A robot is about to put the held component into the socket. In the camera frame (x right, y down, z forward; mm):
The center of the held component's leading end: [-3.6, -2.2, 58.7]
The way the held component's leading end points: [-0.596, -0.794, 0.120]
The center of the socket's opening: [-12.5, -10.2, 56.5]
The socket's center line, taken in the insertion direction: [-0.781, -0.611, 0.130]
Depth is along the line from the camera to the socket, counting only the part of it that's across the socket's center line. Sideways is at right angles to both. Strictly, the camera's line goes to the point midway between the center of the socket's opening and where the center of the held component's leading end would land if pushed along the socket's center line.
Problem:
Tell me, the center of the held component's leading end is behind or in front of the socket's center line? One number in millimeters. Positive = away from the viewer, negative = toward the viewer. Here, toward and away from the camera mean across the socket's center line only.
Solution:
4

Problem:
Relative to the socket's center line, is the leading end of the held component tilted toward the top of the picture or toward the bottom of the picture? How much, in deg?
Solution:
Up, 15°

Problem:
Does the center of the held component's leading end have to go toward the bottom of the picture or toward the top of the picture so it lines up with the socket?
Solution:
Up
